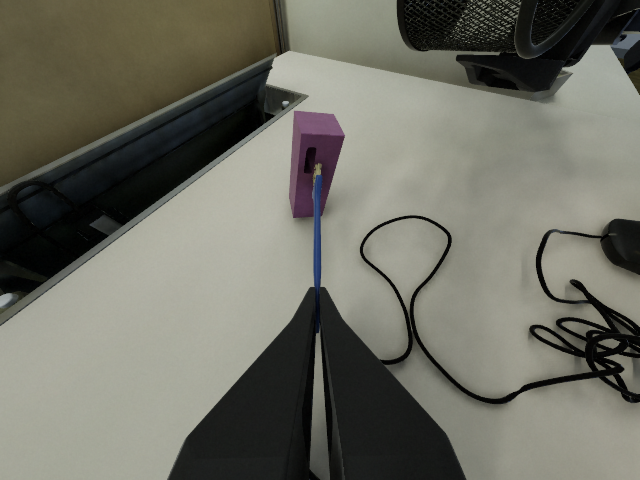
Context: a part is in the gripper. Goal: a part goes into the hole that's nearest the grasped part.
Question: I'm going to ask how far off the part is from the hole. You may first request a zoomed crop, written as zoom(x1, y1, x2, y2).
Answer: zoom(250, 110, 400, 260)
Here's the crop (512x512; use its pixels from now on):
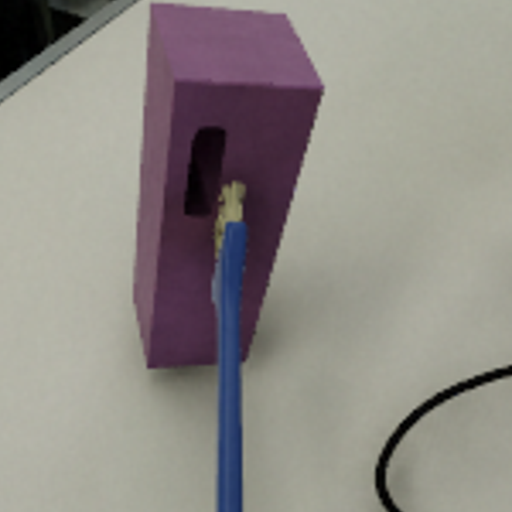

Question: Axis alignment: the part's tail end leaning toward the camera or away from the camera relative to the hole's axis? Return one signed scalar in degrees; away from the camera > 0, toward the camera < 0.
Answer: -4

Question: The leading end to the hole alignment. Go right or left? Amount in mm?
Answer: 2.8 mm left

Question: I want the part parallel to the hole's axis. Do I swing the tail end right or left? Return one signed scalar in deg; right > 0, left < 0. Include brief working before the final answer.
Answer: Leading end at (228, 210)
50 mm back along its center line: (228, 370)
If it were straight, that would be at (281, 367)
The difference has a component of 50.6 px left
At about 4.87 px/mm, that's 50.6 / 4.87 = 10.4 mm
Its tail end leans asin(10.4 / 50) = 12° that way, so its leading end points right
Answer: 12

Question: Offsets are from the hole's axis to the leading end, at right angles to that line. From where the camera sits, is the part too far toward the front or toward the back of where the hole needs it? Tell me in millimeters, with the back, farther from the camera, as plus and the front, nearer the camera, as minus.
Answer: +10.9 mm

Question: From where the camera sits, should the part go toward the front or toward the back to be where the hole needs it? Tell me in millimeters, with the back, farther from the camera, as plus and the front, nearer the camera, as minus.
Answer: -10.9 mm

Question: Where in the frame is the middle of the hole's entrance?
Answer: (204, 174)

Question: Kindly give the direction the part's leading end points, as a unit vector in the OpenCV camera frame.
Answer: [-0.01, -0.85, 0.53]

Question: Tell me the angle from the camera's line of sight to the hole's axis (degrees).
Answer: 37

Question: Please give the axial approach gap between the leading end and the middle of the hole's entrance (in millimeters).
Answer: 1.3

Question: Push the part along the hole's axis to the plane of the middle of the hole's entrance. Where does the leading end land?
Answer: (227, 206)

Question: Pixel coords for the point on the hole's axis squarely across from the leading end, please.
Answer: (205, 178)
